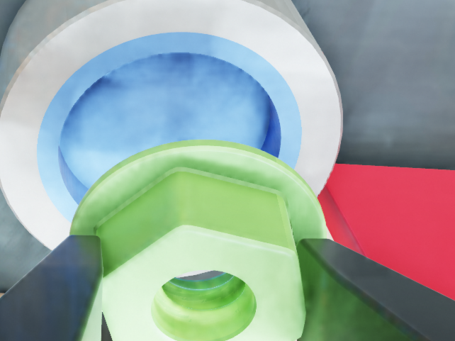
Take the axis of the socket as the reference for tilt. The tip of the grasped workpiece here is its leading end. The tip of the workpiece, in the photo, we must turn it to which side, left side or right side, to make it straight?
left
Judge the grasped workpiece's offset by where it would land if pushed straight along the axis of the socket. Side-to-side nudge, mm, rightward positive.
-1 mm
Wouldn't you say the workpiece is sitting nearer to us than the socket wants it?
Yes
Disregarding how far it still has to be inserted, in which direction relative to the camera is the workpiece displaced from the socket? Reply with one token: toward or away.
toward
